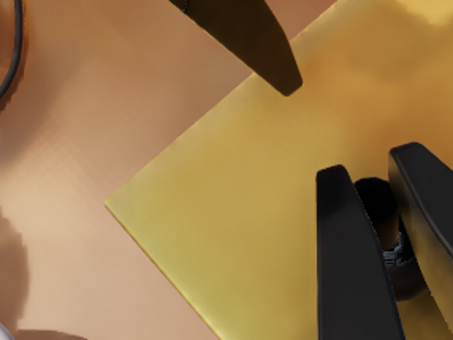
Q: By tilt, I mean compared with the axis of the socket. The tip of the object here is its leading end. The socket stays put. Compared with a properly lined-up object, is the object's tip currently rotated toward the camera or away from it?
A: The tip is rotated 9° toward the camera.

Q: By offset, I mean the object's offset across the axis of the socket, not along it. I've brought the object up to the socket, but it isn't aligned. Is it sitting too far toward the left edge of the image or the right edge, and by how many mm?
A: The left edge, 2.4 mm

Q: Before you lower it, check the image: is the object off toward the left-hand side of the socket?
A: Yes
